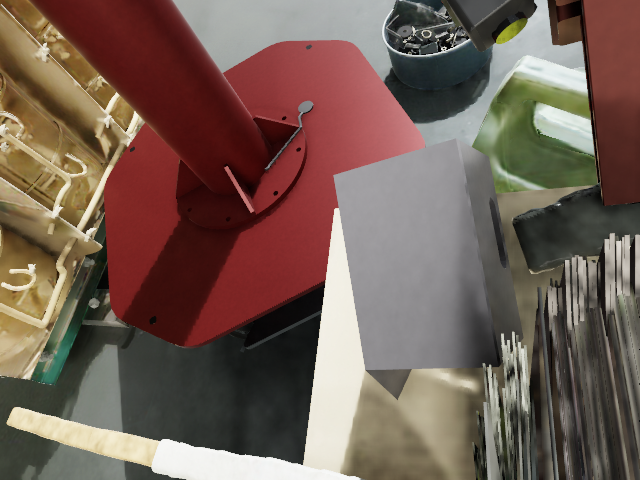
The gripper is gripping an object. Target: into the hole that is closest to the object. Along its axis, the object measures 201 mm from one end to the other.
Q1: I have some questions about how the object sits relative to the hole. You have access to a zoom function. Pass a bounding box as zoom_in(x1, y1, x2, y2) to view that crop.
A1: zoom_in(380, 120, 640, 380)
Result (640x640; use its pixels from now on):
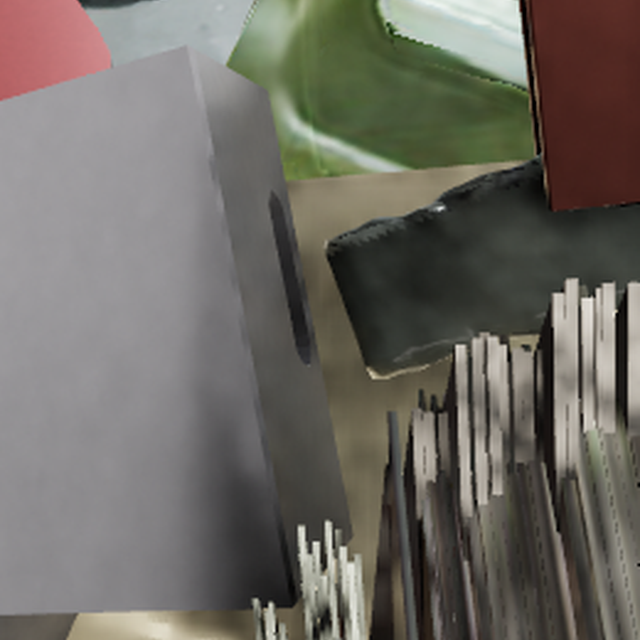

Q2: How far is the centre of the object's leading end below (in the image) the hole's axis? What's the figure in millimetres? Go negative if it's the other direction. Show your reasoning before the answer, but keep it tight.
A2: Leading end at x=344, y=311, hole at x=290, y=277
Gap along the axis ≈ 3.2 mm
Pushed straight in, it lands at x=321, y=315
Its miss has a component of 42.0 px down in the image
Scale that way ≈ 7.12 px/mm
Offset = 42.0 / 7.12 = 5.9 mm
=> +5.9

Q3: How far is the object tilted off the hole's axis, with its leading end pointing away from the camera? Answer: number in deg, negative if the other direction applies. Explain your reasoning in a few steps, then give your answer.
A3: If it were straight, the object would be seen about 80° from end-on
It's seen about 84° from end-on
Its tail end leans 84 - 80 = 4° away from the camera, so its leading end points towards the camera
=> -4

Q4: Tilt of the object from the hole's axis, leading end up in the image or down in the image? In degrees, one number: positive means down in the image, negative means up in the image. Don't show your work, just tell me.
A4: +9

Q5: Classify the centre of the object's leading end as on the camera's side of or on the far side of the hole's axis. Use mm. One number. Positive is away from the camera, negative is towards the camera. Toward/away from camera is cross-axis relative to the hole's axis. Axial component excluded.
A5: +15.8

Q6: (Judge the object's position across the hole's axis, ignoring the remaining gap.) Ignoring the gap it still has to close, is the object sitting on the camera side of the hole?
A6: No

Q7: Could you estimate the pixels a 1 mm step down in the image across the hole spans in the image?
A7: 7.4

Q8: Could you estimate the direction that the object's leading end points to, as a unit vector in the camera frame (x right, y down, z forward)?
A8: [-0.82, 0.34, 0.47]

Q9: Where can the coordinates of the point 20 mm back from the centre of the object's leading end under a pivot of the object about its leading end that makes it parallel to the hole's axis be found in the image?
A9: x=501, y=286
